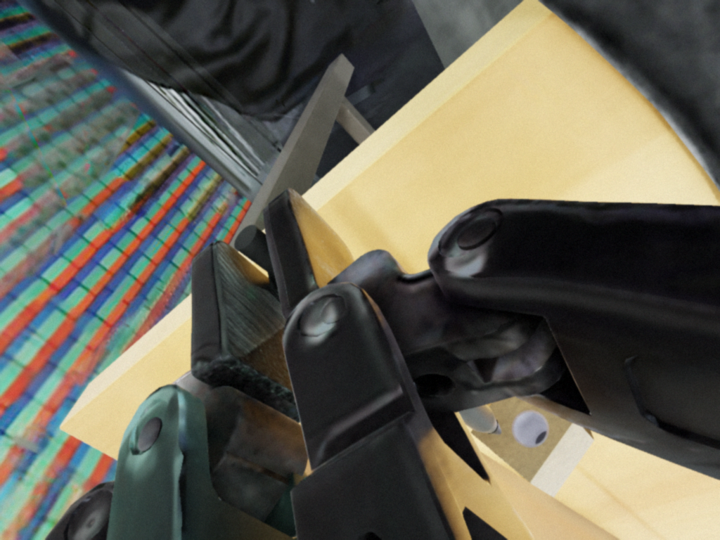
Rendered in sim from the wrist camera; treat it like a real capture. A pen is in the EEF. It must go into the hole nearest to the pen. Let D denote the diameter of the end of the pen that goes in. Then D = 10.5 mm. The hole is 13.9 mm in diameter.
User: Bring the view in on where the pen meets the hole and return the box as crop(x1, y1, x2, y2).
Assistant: crop(480, 380, 600, 500)
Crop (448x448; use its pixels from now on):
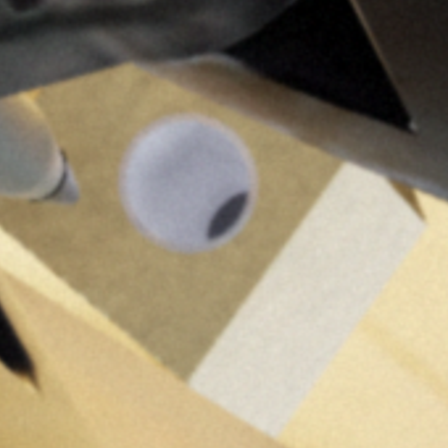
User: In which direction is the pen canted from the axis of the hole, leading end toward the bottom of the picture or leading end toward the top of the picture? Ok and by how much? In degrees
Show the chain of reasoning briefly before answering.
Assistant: Leading end at [69, 194]
10 mm back along its center line: [34, 167]
If it were straight, that would be at [34, 168]
The difference has a component of 1.5 px toward the top of the picture
At about 9.9 px/mm, that's 1.5 / 9.9 = 0.2 mm
Its rear end leans asin(0.2 / 10) = 1° that way, so its leading end points toward the bottom of the picture
Answer: down, 1 degree
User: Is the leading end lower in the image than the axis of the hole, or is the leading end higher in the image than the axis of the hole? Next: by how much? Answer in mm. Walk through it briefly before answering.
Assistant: Leading end at [69, 194], hole at [186, 181]
Gap along the axis ≈ 21.3 mm
Pushed straight in, it lands at [137, 244]
Its miss has a component of 53.0 px toward the bottom of the picture
Scale that way ≈ 9.06 px/mm
Offset = 53.0 / 9.06 = 5.8 mm
Answer: lower, 5.8 mm
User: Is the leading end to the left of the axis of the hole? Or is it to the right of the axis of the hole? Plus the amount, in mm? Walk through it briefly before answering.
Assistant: Leading end at [69, 194], hole at [186, 181]
Gap along the axis ≈ 21.3 mm
Pushed straight in, it lands at [137, 244]
Its miss has a component of 60.2 px to the left
Scale that way ≈ 8.81 px/mm
Offset = 60.2 / 8.81 = 6.8 mm
Answer: left, 6.8 mm
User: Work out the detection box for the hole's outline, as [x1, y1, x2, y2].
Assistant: [126, 120, 249, 244]
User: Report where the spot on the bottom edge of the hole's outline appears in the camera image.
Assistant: [200, 244]
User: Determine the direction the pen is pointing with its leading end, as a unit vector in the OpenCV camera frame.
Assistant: [0.56, 0.50, 0.66]
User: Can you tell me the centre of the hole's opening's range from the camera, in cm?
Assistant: 22.6 cm
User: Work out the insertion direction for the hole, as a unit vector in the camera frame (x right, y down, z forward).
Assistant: [0.56, 0.49, 0.67]
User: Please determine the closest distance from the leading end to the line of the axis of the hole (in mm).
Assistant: 9.0 mm
